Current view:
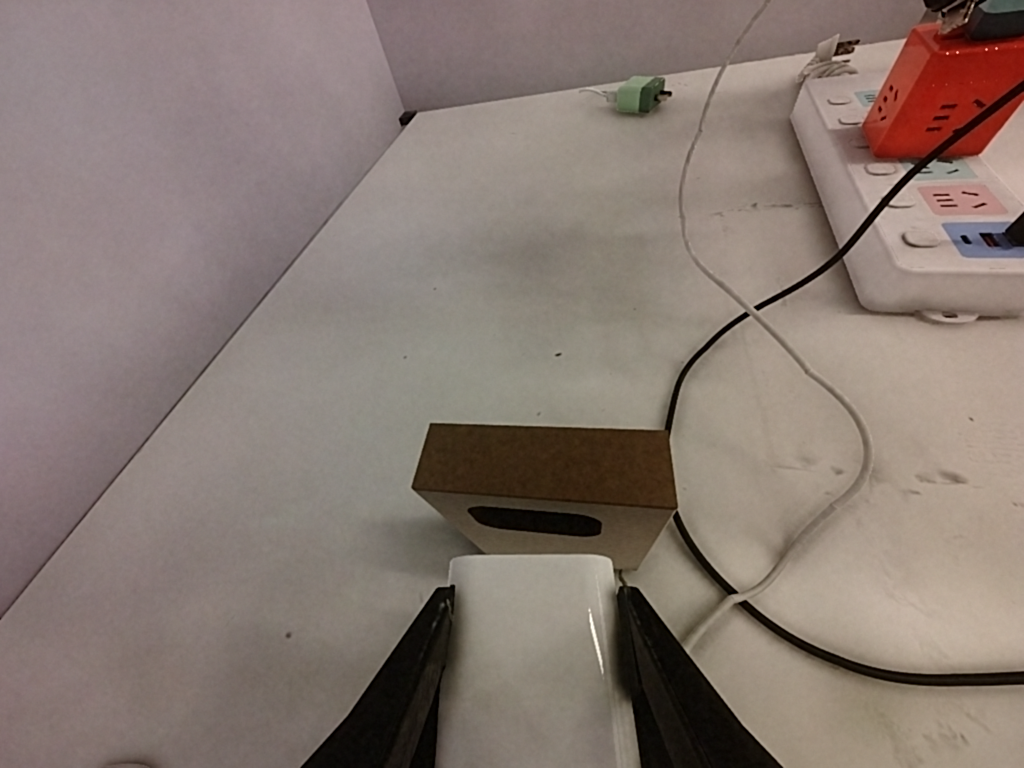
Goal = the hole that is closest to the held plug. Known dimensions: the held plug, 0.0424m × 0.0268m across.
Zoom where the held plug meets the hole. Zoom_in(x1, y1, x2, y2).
zoom_in(310, 330, 690, 710)
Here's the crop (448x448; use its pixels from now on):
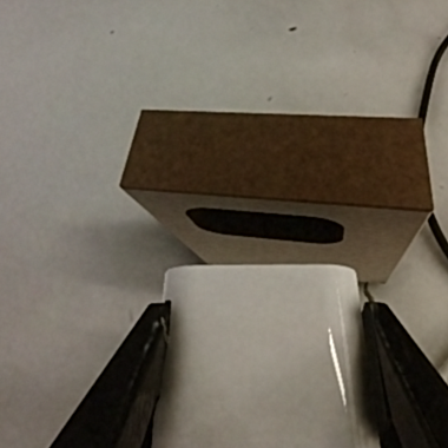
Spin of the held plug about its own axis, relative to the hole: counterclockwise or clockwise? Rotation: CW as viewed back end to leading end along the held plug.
clockwise
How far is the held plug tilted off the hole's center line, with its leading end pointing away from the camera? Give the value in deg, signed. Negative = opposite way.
3
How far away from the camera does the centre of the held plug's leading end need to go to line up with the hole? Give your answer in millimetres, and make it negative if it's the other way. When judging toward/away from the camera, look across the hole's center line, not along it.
13.6
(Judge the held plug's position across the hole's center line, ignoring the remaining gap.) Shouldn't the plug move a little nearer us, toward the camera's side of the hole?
No
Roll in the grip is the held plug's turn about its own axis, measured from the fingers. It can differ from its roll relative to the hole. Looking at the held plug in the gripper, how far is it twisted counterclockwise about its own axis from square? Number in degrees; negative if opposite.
4
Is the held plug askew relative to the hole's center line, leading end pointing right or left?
left
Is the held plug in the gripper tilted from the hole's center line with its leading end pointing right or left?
left
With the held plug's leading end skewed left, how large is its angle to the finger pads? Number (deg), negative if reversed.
0
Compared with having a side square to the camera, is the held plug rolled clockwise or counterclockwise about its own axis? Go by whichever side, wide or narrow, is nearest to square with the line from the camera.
counterclockwise
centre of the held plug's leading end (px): (260, 278)
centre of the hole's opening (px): (264, 226)
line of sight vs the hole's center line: 76 degrees
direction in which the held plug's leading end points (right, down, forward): [0.01, -0.79, 0.61]
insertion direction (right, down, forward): [0.13, -0.82, 0.56]
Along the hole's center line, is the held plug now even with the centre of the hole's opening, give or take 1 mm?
no
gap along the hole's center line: 14.9 mm
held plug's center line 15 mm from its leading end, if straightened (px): (253, 355)
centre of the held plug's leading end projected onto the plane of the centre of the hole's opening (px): (266, 213)
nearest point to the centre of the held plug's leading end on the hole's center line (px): (259, 286)
